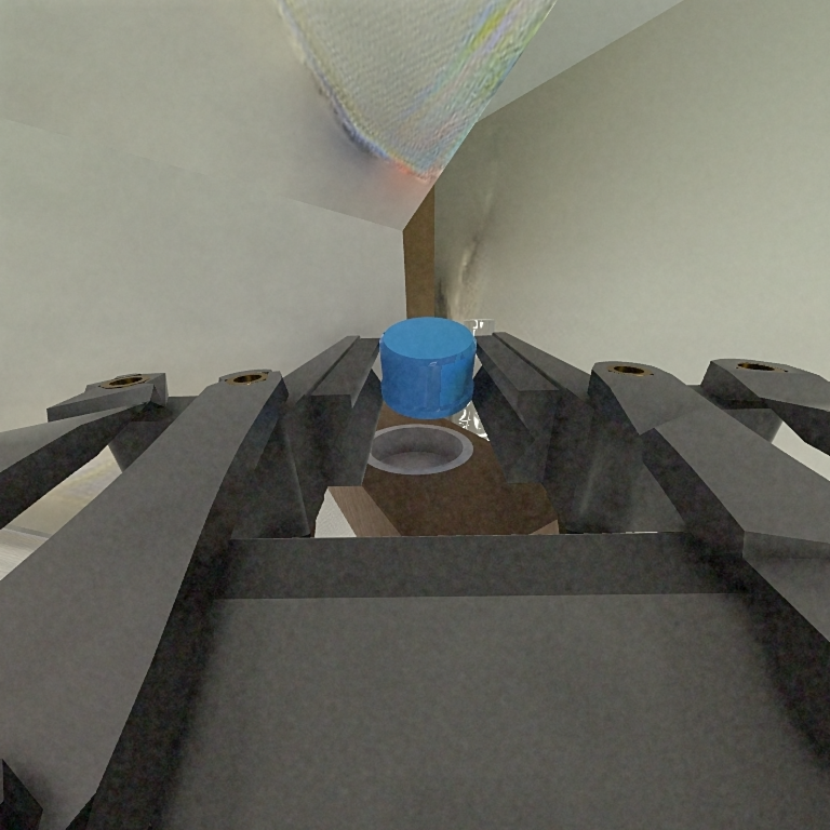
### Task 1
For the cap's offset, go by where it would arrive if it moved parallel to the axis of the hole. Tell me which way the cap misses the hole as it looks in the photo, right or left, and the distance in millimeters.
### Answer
Right, 4.2 millimeters

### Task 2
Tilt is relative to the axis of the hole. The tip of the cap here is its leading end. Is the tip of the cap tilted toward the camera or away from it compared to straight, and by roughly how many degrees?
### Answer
Away from the camera, 21°

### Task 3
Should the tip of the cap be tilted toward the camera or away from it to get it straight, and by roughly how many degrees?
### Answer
Toward the camera, 21°

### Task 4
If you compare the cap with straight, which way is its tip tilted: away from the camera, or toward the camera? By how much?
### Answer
Away from the camera, 21 degrees

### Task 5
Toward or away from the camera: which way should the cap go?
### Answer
Away from the camera

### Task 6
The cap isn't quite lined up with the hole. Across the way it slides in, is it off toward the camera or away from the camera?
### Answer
toward

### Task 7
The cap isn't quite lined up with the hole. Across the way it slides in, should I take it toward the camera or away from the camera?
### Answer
away
